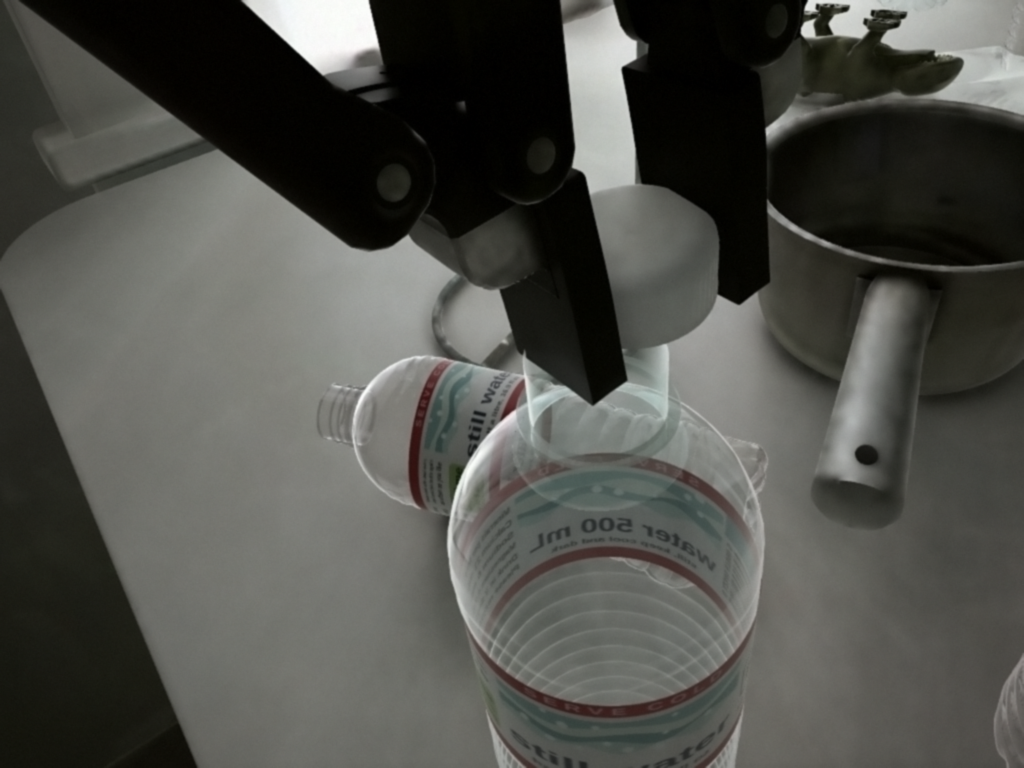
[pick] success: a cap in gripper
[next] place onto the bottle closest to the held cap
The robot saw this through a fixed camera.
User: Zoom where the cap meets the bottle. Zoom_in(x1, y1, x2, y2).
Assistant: zoom_in(510, 170, 860, 520)
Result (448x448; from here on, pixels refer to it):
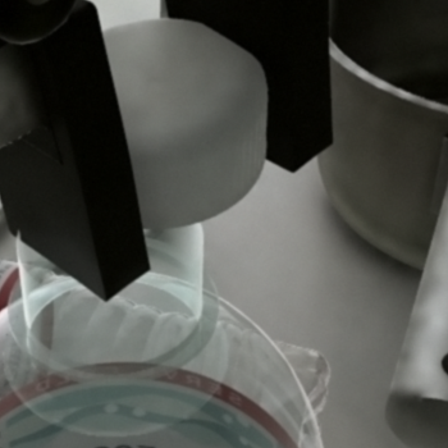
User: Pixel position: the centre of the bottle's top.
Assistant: (112, 300)
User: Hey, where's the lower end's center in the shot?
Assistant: (156, 149)
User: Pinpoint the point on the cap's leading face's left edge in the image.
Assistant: (50, 155)
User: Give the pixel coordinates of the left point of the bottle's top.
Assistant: (7, 303)
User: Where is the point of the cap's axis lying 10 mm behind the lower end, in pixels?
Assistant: (154, 91)
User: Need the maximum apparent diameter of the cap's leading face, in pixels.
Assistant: 215
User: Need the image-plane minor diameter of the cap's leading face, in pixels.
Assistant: 149
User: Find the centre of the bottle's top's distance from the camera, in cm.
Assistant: 14.7 cm
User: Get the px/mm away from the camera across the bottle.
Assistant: 5.1
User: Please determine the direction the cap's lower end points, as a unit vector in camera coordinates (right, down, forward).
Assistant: [0.13, 0.63, 0.76]
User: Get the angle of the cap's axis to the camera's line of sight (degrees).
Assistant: 46
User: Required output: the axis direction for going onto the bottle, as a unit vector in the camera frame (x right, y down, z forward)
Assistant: [0.10, 0.74, 0.67]
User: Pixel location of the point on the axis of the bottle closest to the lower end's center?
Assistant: (106, 196)
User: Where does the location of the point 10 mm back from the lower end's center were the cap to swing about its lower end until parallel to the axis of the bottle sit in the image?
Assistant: (155, 83)
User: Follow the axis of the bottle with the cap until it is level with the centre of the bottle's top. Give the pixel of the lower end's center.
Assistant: (157, 253)
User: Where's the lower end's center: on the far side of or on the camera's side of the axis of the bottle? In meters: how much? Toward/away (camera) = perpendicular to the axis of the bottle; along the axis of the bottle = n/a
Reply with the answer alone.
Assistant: 0.009 m to the far side
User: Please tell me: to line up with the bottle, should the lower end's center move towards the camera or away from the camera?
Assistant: Towards
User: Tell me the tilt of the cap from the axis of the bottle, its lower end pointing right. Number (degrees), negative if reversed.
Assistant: 1
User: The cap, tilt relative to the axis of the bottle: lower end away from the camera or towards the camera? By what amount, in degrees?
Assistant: 8° away
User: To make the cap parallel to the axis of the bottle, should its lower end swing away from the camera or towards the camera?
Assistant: Towards
